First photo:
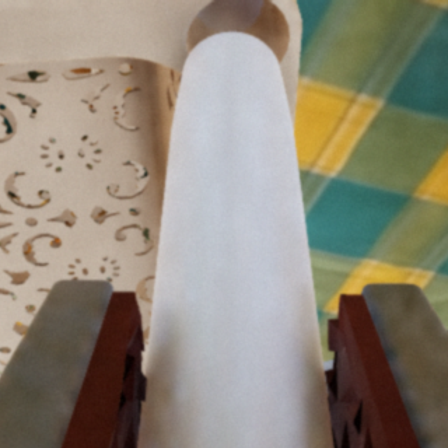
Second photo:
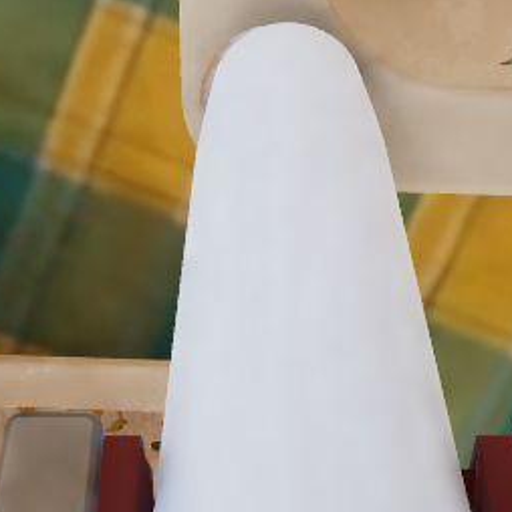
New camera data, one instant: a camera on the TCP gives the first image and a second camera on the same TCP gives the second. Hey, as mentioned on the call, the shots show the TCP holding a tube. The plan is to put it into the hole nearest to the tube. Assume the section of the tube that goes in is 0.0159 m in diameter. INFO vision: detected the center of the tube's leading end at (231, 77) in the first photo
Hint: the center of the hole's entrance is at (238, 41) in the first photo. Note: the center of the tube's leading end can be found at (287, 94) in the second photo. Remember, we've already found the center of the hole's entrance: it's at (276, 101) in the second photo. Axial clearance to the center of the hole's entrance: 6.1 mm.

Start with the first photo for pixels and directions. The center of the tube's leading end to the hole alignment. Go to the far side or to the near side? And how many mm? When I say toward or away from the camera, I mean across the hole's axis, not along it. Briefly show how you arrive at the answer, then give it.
The first photo: leading end at (231, 77), hole at (238, 41)
The second photo: leading end at (287, 94), hole at (276, 101)
Let g be the gap along the axis, d the offset away from the first photo's camera, and s the offset to the right in the first photo
s ≈ -2.1 mm
In the first photo it looks 5.0 mm out along the axis: 0.55 g + 0.83 d + 0.01 s = 5.0
In the second photo it looks -1.1 mm out along the axis: 0.25 g - 0.82 d + 0.52 s = -1.1
Solving: g = 6.2 mm, d = 1.9 mm
Answer: Near side, 1.9 mm
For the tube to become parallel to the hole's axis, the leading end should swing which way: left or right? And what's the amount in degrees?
Left, 5°
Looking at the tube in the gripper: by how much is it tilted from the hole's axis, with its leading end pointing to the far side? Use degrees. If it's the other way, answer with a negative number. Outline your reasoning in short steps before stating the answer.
Leading end at (231, 77)
50 mm back along its center line: (233, 299)
If it were straight, that would be at (281, 337)
The difference has a component of 41.4 px to the near side
At about 5.45 px/mm, that's 41.4 / 5.45 = 7.6 mm
Its rear end leans asin(7.6 / 50) = 9° that way, so its leading end points to the far side
Answer: 9
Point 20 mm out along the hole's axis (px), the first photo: (255, 121)
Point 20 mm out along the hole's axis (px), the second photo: (254, 152)
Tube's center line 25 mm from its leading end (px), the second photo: (293, 200)
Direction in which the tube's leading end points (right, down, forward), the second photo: [0.00, -0.46, 0.89]
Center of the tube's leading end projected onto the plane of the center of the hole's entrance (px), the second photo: (292, 81)
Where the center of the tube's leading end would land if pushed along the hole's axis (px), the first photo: (227, 54)
